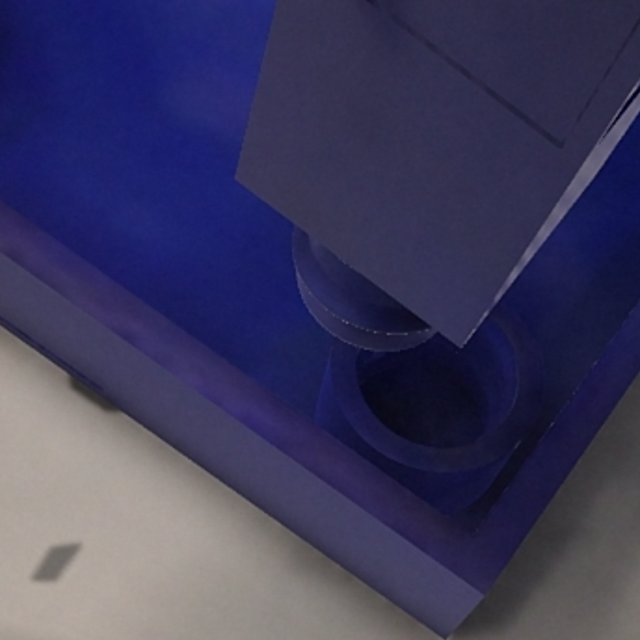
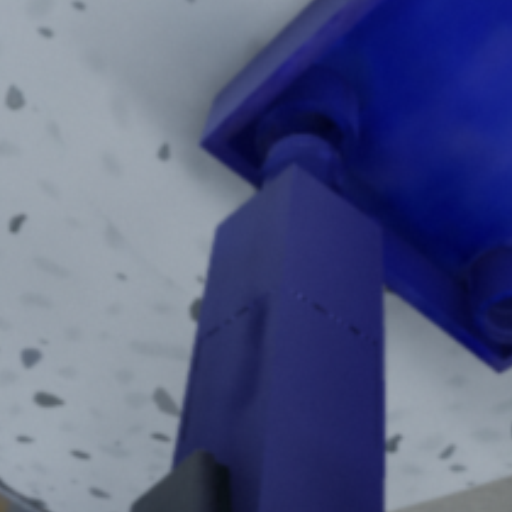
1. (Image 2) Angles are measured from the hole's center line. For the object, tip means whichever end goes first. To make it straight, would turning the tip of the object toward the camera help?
No
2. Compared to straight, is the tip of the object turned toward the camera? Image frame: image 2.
Yes
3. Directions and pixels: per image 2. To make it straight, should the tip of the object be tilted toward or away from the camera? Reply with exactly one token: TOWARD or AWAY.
AWAY
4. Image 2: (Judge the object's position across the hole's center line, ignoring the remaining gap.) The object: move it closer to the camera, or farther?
Farther
